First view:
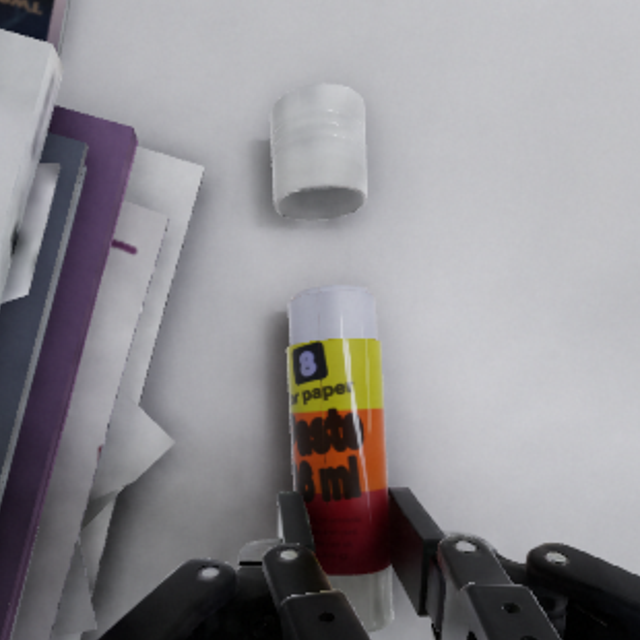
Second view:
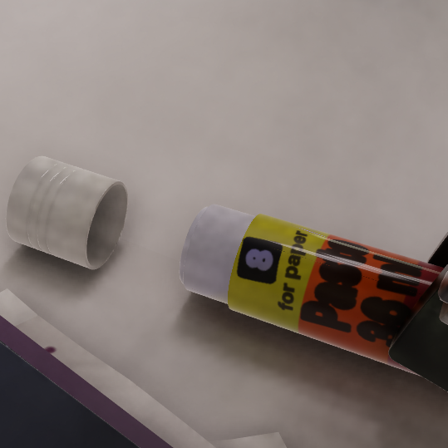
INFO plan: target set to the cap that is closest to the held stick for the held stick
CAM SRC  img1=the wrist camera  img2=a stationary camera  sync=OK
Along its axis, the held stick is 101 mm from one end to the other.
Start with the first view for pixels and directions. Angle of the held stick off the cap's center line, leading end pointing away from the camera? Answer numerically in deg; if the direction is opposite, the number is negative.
0

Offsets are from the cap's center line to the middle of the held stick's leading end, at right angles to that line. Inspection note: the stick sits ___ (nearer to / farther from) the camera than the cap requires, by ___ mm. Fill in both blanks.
Nearer to, 2.1 mm

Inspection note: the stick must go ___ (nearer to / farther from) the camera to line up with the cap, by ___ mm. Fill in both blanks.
Farther from, 2.1 mm

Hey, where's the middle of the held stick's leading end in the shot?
(330, 293)

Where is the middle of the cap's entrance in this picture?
(320, 204)

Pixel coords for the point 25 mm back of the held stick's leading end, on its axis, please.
(334, 374)

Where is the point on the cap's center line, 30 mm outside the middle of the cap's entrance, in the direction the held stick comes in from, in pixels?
(323, 301)

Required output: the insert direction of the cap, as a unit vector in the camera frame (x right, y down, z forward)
[-0.04, -1.00, -0.03]

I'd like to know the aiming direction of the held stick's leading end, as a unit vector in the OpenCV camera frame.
[-0.05, -1.00, -0.02]

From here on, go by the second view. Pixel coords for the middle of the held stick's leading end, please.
(194, 244)

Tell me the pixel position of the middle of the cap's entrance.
(107, 225)

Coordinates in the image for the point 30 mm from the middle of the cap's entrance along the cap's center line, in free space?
(197, 256)

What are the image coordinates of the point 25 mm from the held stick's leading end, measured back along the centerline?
(276, 271)

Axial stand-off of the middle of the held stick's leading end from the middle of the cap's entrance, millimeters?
28.3 mm

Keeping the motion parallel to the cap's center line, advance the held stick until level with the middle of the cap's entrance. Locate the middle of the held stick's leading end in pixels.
(110, 216)

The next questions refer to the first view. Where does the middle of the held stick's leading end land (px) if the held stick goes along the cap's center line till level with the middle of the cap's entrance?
(327, 201)
